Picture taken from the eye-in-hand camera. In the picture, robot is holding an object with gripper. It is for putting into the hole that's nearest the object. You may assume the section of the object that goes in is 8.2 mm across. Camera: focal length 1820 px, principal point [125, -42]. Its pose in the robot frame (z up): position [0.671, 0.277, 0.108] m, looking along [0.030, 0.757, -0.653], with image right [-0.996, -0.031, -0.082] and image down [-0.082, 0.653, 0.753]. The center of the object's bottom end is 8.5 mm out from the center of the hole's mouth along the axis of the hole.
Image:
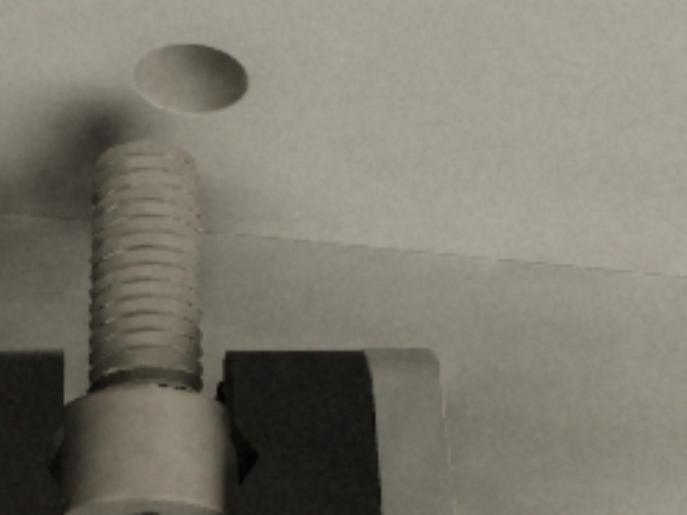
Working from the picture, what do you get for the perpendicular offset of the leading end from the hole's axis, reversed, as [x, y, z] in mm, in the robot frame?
[-2.9, -0.3, 0.0]

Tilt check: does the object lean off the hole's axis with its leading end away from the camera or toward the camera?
Toward

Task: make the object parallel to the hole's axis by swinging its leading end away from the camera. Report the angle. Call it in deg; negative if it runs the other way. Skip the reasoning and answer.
5

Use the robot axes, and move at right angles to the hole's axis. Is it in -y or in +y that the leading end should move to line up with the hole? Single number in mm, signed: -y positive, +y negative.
0.3

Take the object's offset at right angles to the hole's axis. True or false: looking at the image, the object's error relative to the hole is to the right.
False

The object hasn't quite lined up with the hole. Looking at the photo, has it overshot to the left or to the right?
It has overshot to the left.

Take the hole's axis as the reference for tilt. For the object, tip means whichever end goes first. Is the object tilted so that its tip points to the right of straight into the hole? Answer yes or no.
no

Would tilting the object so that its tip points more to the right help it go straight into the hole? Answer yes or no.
yes

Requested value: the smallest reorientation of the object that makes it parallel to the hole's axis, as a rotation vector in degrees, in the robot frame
[5, 4, 0]

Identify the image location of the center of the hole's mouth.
[190, 81]

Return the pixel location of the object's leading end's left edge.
[92, 166]

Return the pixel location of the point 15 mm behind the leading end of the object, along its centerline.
[145, 349]

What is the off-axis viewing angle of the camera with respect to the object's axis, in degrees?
61 degrees

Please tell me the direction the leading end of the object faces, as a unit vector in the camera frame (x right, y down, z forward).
[0.01, -0.81, 0.59]

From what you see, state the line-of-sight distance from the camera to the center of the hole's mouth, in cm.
14.6 cm

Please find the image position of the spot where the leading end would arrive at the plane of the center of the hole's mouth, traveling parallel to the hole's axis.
[153, 80]

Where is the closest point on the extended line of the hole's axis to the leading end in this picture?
[183, 168]

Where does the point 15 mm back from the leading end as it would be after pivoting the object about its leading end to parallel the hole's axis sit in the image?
[130, 341]
